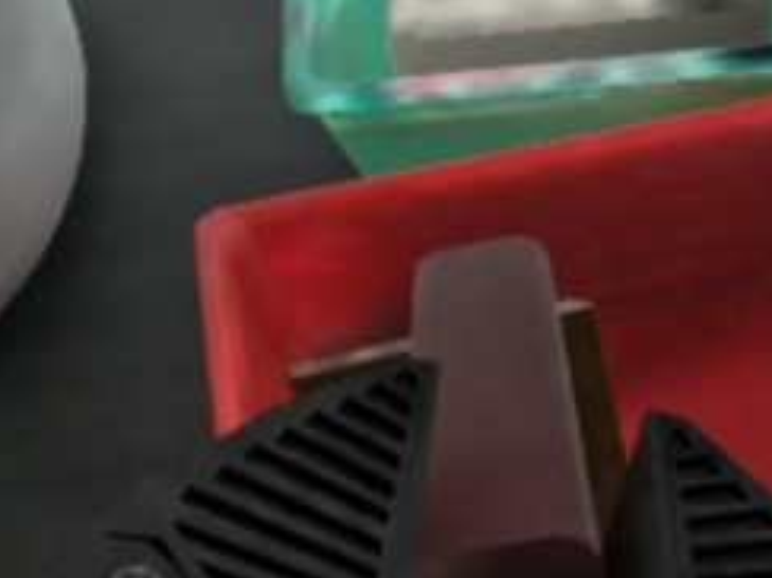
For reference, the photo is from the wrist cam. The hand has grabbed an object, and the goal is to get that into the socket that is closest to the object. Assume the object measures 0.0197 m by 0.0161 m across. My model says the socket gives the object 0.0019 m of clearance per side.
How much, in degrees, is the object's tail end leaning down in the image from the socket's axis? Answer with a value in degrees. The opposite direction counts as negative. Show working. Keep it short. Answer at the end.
Leading end at [486, 295]
50 mm back along its center line: [493, 408]
If it were straight, that would be at [548, 309]
The difference has a component of 99.6 px down in the image
At about 8.16 px/mm, that's 99.6 / 8.16 = 12.2 mm
Its tail end leans asin(12.2 / 50) = 14° that way, so its leading end points up in the image
So: +14
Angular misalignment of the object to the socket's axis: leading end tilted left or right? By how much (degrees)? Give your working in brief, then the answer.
Leading end at [486, 295]
50 mm back along its center line: [493, 408]
If it were straight, that would be at [548, 309]
The difference has a component of 52.0 px left
At about 8.08 px/mm, that's 52.0 / 8.08 = 6.4 mm
Its tail end leans asin(6.4 / 50) = 7° that way, so its leading end points right
So: right, 7°
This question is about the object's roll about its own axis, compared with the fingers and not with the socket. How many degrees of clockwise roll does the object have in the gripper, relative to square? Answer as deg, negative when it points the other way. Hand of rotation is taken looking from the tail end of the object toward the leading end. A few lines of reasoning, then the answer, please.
Across its leading end, its midline runs from [420, 307] to [553, 282]
Square in the fingers, that would run from [421, 280] to [552, 309]
So it's rolled about 24° counterclockwise
So: -24
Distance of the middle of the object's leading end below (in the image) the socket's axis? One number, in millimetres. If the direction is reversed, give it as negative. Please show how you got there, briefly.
Leading end at [486, 295], socket at [509, 450]
Gap along the axis ≈ 5.0 mm
Pushed straight in, it lands at [481, 294]
Its miss has a component of 156.1 px up in the image
Scale that way ≈ 6.65 px/mm
Offset = 156.1 / 6.65 = 23.5 mm
So: -23.5
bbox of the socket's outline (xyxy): [427, 374, 590, 524]
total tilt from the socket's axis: 16°
